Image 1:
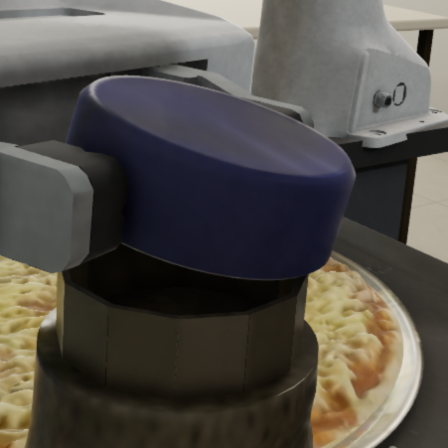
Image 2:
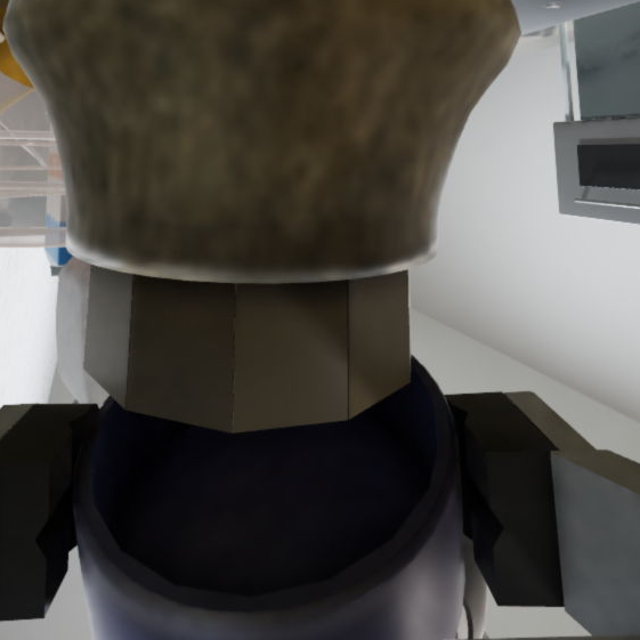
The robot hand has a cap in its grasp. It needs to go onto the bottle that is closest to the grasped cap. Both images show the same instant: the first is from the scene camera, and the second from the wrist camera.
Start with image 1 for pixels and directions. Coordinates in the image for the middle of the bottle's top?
(184, 262)
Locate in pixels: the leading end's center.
(194, 214)
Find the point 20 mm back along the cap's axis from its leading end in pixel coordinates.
(222, 122)
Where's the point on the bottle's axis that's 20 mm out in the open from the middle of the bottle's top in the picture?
(190, 169)
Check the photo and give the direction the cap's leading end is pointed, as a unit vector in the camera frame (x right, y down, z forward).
[-0.29, 0.92, 0.25]
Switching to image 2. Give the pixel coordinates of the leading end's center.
(265, 403)
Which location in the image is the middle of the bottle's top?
(252, 337)
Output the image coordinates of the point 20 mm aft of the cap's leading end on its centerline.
(277, 522)
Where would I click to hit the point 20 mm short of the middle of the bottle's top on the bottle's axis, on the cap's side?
(249, 473)
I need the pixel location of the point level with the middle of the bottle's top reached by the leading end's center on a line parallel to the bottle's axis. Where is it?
(266, 337)
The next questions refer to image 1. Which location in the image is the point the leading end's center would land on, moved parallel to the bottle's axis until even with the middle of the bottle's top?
(191, 259)
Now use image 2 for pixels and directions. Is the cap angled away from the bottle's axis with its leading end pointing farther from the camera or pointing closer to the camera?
closer
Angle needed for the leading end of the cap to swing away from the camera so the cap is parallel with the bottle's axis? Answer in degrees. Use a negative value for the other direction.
11
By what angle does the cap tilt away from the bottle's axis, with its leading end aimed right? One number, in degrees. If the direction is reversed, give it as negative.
-7
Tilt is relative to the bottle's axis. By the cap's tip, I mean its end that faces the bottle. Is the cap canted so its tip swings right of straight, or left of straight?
Left
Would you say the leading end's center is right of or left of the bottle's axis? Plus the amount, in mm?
right, 2.3 mm
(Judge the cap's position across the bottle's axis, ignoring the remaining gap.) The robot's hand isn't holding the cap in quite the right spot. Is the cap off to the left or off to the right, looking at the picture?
It's off to the right.
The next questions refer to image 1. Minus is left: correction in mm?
-1.4 mm
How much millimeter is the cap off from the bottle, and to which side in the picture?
1.4 mm to the right
